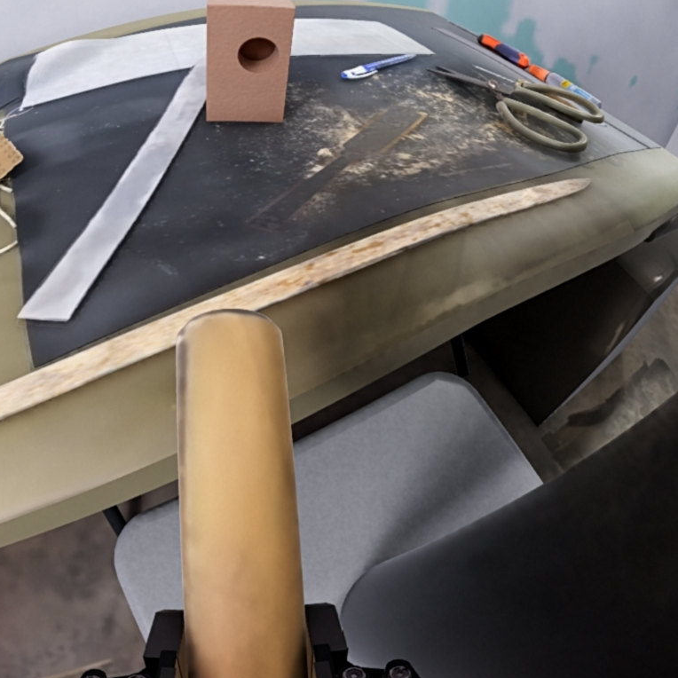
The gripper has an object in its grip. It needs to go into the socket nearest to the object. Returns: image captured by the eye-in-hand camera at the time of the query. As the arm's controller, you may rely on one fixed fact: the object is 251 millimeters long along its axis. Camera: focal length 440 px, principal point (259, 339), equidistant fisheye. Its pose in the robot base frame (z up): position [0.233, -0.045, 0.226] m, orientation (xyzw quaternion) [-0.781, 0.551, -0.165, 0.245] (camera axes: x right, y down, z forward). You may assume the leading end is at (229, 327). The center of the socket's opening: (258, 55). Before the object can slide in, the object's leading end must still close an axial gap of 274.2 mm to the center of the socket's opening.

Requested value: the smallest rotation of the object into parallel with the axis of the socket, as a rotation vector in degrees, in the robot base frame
[-4, 8, 0]

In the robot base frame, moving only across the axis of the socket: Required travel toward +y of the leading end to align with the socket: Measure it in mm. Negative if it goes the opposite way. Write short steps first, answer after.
Move to the right ≈ 23.5 mm, along [0.39, -0.92, 0.05]
Move further from the camera ≈ 12.1 mm, along [0.02, -0.05, -1.00]
y: 23.5 × -0.92 + 12.1 × -0.05 = -22.2 mm
=> -22.2

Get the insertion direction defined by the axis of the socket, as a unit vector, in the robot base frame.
[0.92, 0.39, 0.00]

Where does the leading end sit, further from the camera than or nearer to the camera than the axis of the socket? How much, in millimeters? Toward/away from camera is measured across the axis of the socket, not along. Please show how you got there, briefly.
Leading end at (229, 327), socket at (258, 55)
Gap along the axis ≈ 274.2 mm
Pushed straight in, it lands at (227, 44)
Its miss has a component of 13.7 px nearer to the camera
Scale that way ≈ 1.13 px/mm
Offset = 13.7 / 1.13 = 12.1 mm
=> 12.1 mm nearer

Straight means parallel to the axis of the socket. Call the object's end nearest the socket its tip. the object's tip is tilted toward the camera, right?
yes

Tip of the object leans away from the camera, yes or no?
No

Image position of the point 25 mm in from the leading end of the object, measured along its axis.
(231, 406)

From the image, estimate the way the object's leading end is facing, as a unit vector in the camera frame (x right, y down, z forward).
[-0.06, -0.90, 0.43]

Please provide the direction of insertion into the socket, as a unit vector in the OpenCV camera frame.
[-0.06, -0.82, 0.56]

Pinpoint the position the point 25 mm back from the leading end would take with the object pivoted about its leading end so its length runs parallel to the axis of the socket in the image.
(231, 401)

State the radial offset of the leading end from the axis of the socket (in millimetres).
26.5
